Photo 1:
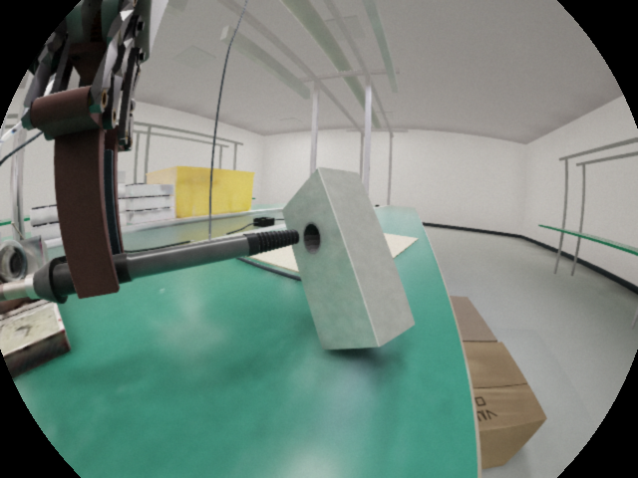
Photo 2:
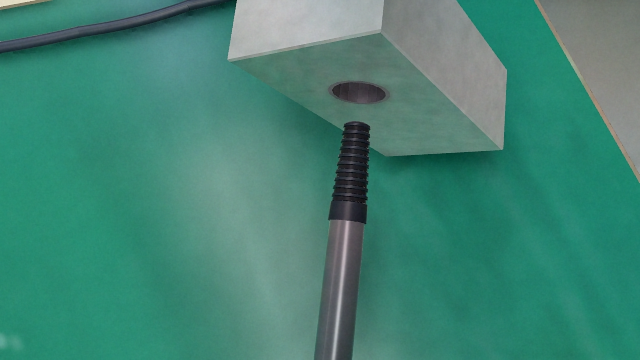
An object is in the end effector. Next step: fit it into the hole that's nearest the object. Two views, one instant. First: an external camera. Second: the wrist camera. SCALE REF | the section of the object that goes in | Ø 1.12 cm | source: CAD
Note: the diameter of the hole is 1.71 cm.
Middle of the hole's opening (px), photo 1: [311, 238]
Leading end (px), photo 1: [296, 236]
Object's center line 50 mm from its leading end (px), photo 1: [210, 251]
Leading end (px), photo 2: [357, 123]
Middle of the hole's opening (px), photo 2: [358, 93]
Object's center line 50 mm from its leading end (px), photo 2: [340, 284]
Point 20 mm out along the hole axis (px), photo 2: [352, 152]
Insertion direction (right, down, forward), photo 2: [0.12, -0.97, 0.22]
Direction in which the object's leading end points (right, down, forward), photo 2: [0.11, -0.98, 0.14]
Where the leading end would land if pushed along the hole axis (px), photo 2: [360, 90]
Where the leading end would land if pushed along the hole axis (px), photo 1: [312, 234]
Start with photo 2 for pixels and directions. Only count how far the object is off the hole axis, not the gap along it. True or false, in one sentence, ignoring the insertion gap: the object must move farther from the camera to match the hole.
True, it must move farther from the camera.
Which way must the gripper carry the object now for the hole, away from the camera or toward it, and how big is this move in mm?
Away from the camera, 2.0 mm.
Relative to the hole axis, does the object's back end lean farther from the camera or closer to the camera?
Farther
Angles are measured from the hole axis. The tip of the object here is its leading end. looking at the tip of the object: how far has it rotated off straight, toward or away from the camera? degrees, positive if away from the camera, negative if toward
-5°
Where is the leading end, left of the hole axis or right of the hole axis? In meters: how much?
Right, 0.0005 m
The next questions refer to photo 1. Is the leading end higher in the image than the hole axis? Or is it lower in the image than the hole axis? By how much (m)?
Higher, 0.0018 m
